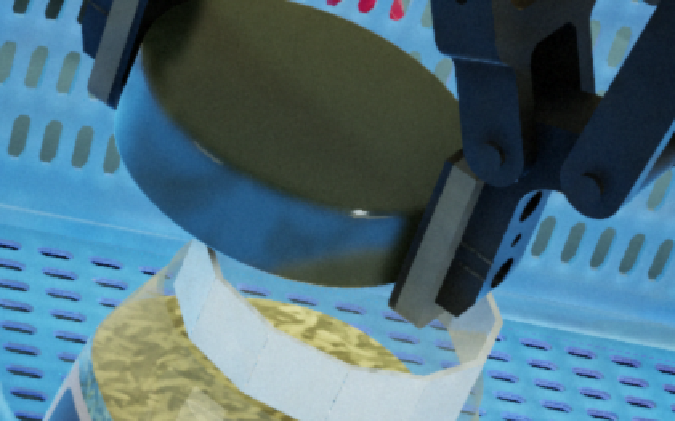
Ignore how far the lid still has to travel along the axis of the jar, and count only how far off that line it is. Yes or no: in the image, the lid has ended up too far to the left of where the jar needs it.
Yes
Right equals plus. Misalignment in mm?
-19 mm
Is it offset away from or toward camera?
Away
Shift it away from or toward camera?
Toward
